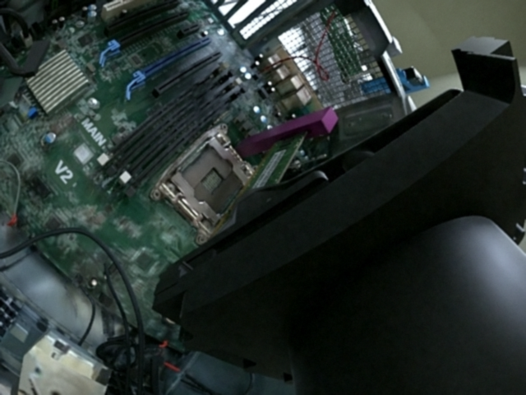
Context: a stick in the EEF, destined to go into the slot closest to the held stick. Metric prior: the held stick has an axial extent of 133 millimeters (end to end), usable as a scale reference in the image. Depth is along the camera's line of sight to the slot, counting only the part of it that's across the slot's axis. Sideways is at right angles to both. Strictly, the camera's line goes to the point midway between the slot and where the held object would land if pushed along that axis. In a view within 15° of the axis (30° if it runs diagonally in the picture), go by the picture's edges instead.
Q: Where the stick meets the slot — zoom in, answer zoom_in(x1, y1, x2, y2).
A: zoom_in(230, 110, 330, 210)
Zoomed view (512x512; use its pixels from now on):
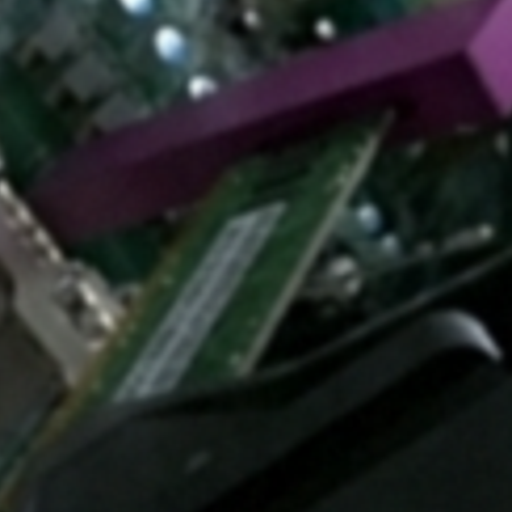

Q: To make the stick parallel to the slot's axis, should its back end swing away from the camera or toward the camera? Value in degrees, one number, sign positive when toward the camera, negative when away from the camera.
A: -6

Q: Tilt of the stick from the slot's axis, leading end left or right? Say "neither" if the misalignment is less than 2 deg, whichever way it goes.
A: Left

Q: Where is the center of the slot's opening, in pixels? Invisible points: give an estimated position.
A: (330,130)

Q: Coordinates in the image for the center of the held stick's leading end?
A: (306,142)

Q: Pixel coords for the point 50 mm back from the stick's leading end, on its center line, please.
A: (159,373)

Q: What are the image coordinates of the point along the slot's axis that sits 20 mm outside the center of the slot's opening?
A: (267,210)

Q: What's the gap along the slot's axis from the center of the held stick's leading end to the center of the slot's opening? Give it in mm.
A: 4.8 mm

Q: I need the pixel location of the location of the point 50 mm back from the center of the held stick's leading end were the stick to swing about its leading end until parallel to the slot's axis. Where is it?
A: (123,377)

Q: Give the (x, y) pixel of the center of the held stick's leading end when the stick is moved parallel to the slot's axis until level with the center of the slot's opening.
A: (321,124)

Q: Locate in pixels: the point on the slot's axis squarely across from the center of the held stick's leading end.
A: (316,148)
